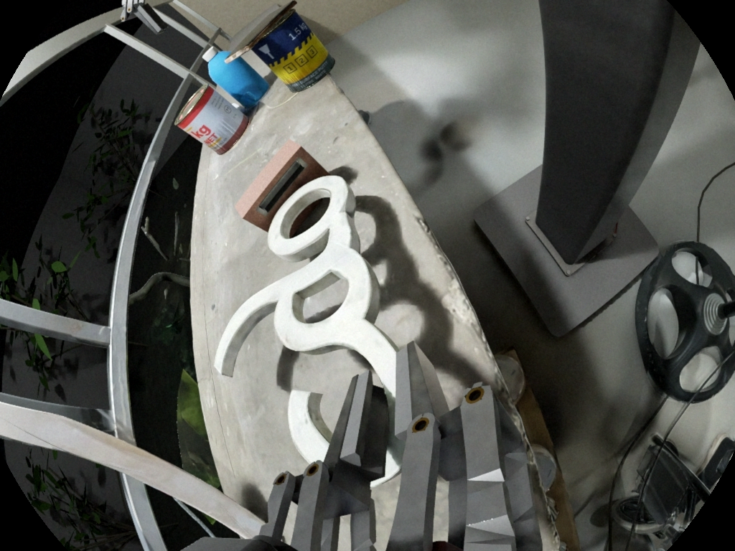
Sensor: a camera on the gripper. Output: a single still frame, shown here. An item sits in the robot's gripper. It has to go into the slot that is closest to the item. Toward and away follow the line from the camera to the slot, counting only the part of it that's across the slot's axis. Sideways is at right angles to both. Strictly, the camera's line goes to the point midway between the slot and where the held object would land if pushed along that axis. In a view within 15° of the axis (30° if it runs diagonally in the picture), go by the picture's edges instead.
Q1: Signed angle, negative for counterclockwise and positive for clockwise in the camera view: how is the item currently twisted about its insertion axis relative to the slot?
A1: 1.9°

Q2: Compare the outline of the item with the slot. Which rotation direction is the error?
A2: Clockwise

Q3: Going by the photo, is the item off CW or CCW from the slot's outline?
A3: It's off 1.9° CW.

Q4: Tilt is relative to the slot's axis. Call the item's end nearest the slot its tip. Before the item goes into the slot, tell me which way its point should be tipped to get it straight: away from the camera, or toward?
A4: Toward

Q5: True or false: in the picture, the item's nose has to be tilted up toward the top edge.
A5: False

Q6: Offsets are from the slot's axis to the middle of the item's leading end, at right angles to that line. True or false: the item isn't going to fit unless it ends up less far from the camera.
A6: True

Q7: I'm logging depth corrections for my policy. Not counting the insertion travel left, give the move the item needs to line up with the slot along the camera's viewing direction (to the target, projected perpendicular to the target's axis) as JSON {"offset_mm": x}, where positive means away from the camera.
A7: {"offset_mm": -19}
